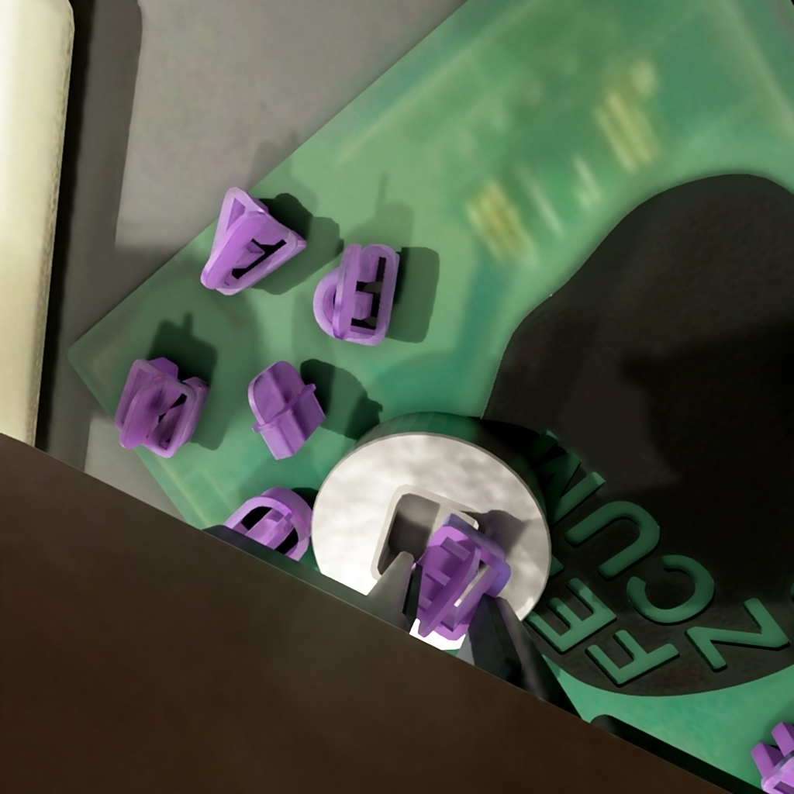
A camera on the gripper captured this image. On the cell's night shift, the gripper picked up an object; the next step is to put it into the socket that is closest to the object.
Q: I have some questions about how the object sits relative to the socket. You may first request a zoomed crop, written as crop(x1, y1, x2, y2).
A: crop(320, 380, 590, 650)
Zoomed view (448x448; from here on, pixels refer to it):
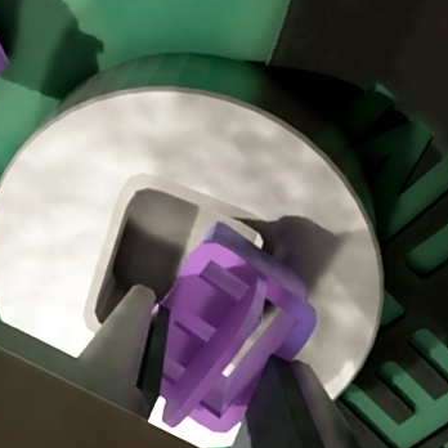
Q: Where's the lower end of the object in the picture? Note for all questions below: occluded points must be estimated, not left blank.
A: (223, 303)
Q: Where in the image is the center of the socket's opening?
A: (173, 279)
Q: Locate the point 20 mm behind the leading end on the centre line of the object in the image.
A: (208, 372)
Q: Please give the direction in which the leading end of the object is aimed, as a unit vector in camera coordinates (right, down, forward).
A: [0.21, -0.18, 0.96]
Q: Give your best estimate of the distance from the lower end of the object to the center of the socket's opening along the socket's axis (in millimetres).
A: 3 mm
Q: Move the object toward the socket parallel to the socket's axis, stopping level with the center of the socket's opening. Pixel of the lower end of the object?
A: (225, 291)
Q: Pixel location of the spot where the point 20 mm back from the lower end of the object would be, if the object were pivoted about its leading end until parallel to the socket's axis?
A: (208, 381)
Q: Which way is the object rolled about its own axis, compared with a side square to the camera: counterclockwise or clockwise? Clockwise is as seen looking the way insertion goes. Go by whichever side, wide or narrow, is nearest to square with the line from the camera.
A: Clockwise
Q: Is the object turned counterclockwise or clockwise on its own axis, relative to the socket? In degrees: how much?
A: Clockwise, 14°
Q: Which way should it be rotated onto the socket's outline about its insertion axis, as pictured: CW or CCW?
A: CCW
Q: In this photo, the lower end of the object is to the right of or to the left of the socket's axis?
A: Right
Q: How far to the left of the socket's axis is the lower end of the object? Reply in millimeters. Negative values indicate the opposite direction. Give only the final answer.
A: -9
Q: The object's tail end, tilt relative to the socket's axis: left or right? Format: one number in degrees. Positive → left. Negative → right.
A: 1
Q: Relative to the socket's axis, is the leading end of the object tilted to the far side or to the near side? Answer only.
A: Far side
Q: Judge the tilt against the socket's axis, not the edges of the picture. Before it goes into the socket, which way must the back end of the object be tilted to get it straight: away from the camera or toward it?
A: The back end must be tilted 4° away from the camera.
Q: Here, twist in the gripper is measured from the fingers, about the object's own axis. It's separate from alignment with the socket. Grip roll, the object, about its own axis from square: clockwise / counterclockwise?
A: Clockwise
